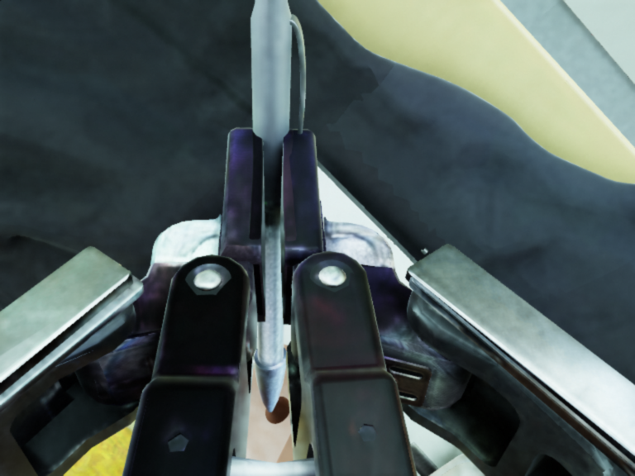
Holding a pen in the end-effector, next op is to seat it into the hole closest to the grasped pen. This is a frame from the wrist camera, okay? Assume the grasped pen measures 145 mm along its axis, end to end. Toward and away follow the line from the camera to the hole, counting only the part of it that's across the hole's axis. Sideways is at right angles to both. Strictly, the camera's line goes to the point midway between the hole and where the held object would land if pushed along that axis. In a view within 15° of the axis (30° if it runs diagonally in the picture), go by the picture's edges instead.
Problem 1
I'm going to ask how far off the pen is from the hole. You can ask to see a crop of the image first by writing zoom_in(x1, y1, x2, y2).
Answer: zoom_in(200, 330, 330, 460)
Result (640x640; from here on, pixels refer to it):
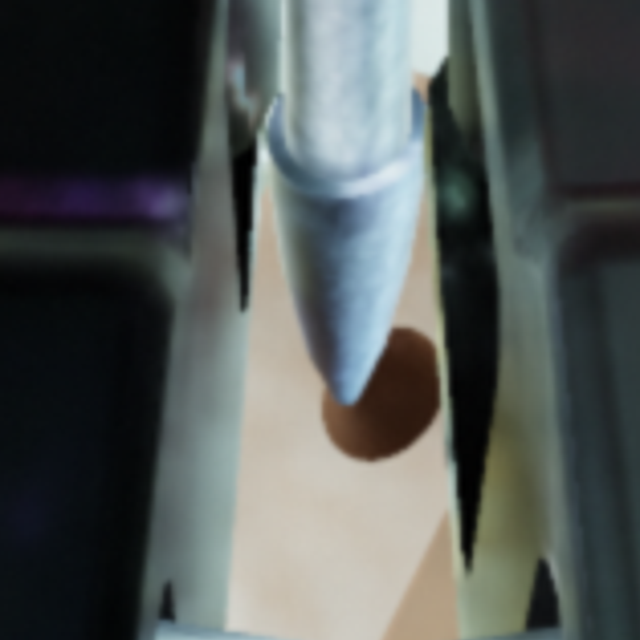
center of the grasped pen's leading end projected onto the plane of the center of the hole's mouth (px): (357, 401)
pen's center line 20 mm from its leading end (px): (346, 219)
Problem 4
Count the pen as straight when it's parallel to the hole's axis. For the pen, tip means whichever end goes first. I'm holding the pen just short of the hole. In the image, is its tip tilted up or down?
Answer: Down
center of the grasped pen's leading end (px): (345, 391)
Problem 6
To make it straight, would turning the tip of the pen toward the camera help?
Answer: Yes
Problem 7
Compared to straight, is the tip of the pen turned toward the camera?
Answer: No
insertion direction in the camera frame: [0.36, 0.55, 0.75]
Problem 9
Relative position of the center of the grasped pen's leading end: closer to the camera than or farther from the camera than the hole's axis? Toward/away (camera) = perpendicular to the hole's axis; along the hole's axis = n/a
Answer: farther
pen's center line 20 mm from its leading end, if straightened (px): (210, 277)
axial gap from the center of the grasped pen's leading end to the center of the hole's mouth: 2 mm
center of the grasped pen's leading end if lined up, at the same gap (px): (371, 383)
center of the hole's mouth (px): (383, 393)
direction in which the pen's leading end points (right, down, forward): [-0.05, 0.72, 0.69]
